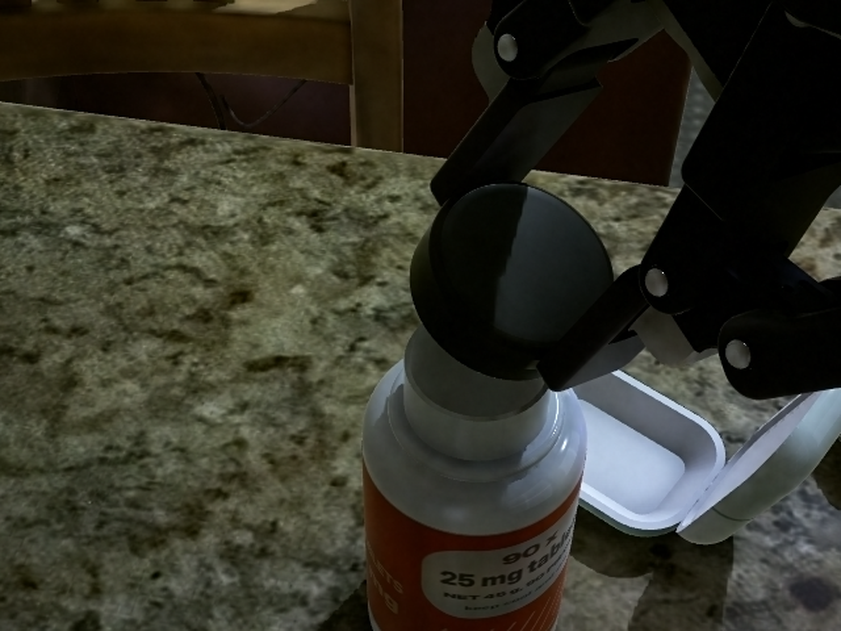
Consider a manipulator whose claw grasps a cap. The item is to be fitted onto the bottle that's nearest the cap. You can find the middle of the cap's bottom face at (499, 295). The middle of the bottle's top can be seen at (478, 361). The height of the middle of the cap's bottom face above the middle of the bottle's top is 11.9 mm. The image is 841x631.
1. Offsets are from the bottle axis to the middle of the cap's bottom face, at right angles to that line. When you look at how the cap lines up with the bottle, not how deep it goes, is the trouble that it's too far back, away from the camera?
Yes
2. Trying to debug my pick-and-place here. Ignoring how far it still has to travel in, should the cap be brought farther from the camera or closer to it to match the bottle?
Closer
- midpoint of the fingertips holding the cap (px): (520, 278)
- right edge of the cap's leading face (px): (587, 318)
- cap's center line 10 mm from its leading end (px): (518, 271)
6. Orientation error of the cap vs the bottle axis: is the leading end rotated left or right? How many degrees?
20° left
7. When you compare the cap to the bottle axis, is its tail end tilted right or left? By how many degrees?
20° right
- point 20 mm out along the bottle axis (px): (482, 297)
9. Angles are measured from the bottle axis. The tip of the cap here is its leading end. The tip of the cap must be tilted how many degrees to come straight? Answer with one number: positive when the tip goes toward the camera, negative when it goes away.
+9°
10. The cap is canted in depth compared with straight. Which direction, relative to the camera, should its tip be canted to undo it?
Toward the camera
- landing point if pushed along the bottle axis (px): (496, 332)
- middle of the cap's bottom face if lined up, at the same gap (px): (481, 324)
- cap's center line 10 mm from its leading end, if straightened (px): (502, 262)
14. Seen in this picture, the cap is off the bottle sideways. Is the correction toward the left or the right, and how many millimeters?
Toward the left, 3.3 mm
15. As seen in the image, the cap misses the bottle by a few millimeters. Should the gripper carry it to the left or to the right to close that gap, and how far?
To the left, 3.3 mm
